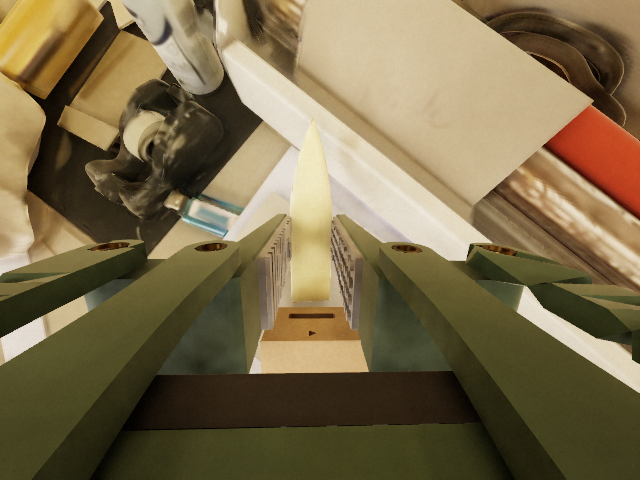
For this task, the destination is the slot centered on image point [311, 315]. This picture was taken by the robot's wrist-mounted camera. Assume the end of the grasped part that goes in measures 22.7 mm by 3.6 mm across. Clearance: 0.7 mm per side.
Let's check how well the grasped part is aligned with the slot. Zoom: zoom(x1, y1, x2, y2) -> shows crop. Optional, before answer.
zoom(220, 150, 440, 370)
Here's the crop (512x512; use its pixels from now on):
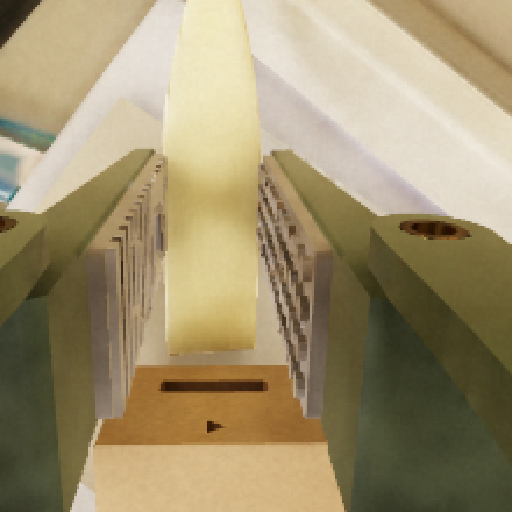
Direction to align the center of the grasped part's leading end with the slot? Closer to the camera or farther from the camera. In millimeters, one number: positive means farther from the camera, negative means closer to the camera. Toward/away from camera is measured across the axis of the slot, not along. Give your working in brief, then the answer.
Leading end at (211, 351), slot at (214, 386)
Gap along the axis ≈ 0.5 mm
Pushed straight in, it lands at (211, 352)
Its miss has a component of 33.4 px farther from the camera
Scale that way ≈ 2.04 px/mm
Offset = 33.4 / 2.04 = 16.4 mm
So: -16.4
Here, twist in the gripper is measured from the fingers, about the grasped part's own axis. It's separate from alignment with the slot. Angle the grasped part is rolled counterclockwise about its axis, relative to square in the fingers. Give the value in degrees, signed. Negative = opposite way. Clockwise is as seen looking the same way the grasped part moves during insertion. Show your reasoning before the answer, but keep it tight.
Across its leading end, its midline runs from (166, 354) to (254, 347)
Square in the fingers, that would run from (166, 351) to (255, 350)
So it's rolled about 9° counterclockwise
So: 9
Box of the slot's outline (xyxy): [158, 380, 269, 392]
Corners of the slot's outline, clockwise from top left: (160, 380), (267, 380), (269, 392), (158, 392)
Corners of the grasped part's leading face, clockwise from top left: (166, 351), (253, 344), (256, 350), (167, 358)
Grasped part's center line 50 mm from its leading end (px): (212, 153)
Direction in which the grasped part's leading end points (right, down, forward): [-0.01, 0.98, 0.22]
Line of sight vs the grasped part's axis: 62°
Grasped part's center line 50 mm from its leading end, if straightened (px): (212, 153)
